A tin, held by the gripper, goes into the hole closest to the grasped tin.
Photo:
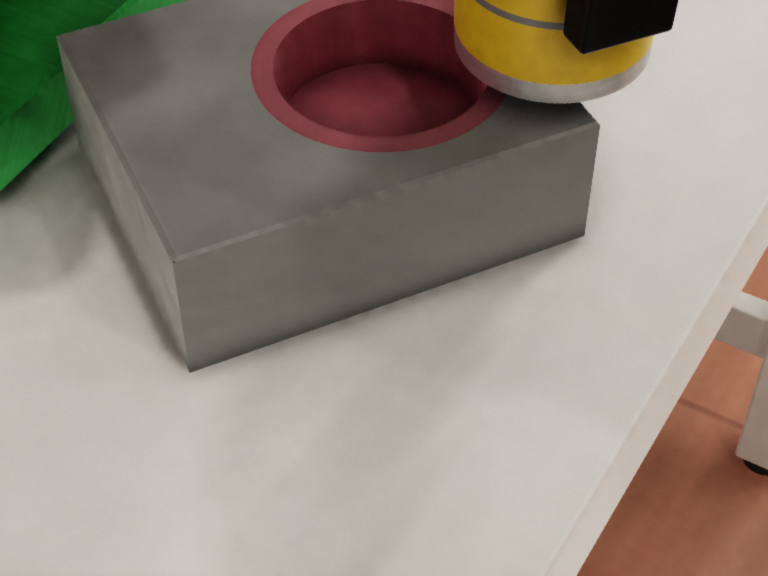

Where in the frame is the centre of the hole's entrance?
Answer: (381, 64)
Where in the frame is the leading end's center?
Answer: (552, 40)
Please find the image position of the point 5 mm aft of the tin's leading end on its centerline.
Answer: (554, 19)
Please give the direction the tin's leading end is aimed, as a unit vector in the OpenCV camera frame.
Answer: [0.01, 0.68, 0.74]
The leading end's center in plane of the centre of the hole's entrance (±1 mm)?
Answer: no
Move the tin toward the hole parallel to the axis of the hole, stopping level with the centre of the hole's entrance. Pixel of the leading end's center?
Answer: (550, 56)
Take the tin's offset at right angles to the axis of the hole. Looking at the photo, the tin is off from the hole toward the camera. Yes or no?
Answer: No
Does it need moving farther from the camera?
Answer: No.
